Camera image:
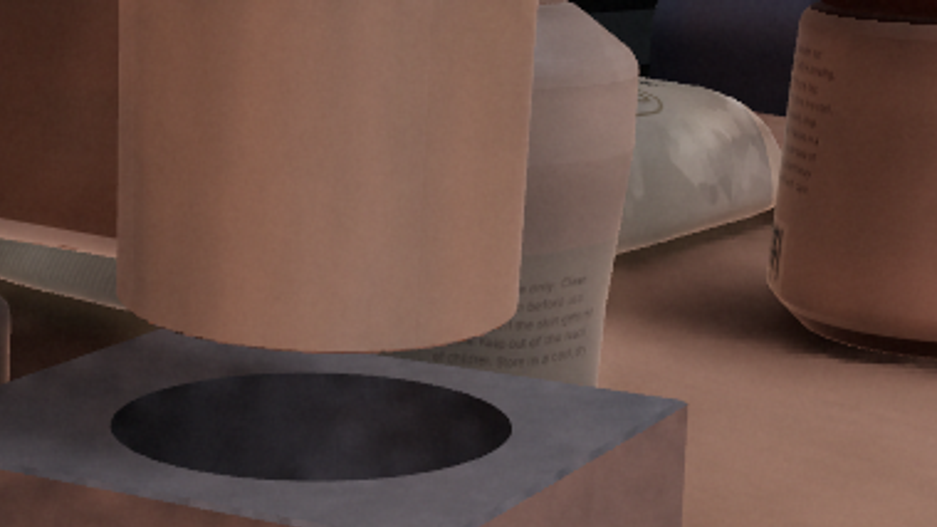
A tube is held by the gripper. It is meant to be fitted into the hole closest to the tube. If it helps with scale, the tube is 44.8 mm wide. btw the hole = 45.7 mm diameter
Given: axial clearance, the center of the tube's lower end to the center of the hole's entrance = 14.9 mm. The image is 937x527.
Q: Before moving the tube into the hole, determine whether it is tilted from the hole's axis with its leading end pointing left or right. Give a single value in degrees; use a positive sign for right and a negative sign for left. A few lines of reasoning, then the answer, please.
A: Leading end at [316, 296]
30 mm back along its center line: [326, 27]
If it were straight, that would be at [319, 26]
The difference has a component of 7.9 px right
At about 9.24 px/mm, that's 7.9 / 9.24 = 0.9 mm
Its tail end leans asin(0.9 / 30) = 2° that way, so its leading end points left
=> -2

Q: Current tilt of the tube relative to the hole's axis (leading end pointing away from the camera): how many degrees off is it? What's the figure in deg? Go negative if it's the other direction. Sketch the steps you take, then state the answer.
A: If it were straight, the tube would be seen about 77° from end-on
It's seen about 75° from end-on
Its tail end leans 77 - 75 = 2° closer to the camera, so its leading end points farther from the camera
=> 2

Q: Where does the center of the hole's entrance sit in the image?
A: [310, 422]

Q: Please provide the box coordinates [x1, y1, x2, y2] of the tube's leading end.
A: [116, 247, 516, 354]

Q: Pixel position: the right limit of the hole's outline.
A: [511, 424]

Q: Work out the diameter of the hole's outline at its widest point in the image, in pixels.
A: 400

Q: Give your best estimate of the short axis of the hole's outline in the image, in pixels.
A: 109

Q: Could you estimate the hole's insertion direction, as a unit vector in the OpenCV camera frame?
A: [0.00, 0.96, 0.28]

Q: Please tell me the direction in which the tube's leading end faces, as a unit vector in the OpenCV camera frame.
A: [-0.03, 0.95, 0.33]

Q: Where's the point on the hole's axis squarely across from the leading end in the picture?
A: [311, 295]

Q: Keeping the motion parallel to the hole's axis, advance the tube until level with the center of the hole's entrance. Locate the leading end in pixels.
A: [315, 424]
